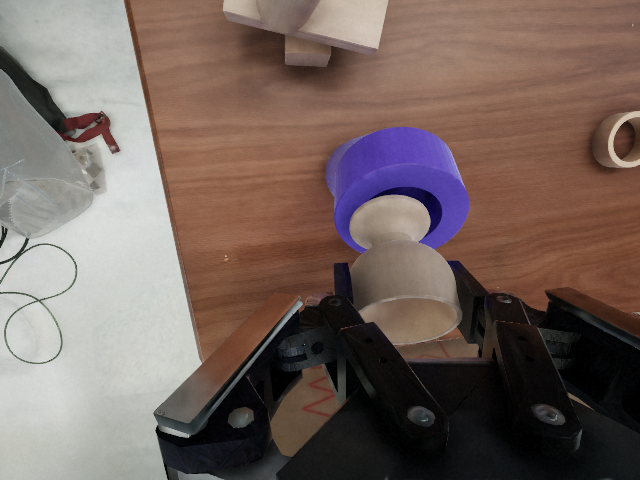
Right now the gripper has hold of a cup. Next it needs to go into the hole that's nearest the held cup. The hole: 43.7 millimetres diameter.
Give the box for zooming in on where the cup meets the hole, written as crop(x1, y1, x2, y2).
crop(300, 120, 510, 330)
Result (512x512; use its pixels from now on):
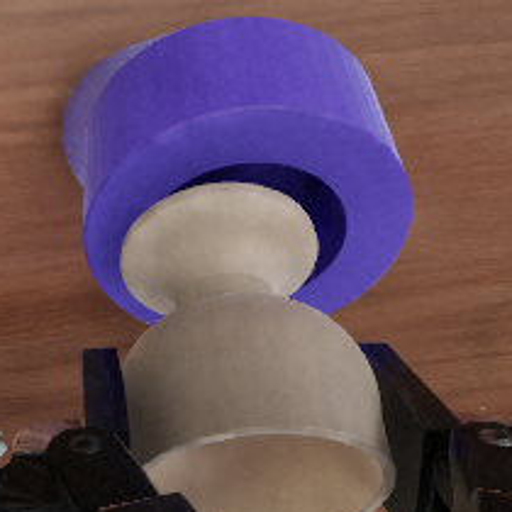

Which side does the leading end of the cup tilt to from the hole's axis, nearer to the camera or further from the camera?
nearer

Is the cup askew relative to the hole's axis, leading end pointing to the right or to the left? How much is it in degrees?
left, 1 deg

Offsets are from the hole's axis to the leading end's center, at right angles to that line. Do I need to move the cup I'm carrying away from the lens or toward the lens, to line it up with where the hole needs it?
I need to move it away from the lens.

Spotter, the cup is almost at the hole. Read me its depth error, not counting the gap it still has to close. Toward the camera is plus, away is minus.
+3 mm
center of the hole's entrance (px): [243, 240]
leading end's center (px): [215, 249]
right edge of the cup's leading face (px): [314, 232]
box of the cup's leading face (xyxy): [120, 179, 313, 307]
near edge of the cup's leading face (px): [203, 181]
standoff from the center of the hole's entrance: 4 mm
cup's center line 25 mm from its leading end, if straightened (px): [228, 339]
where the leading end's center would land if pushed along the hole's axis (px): [213, 235]
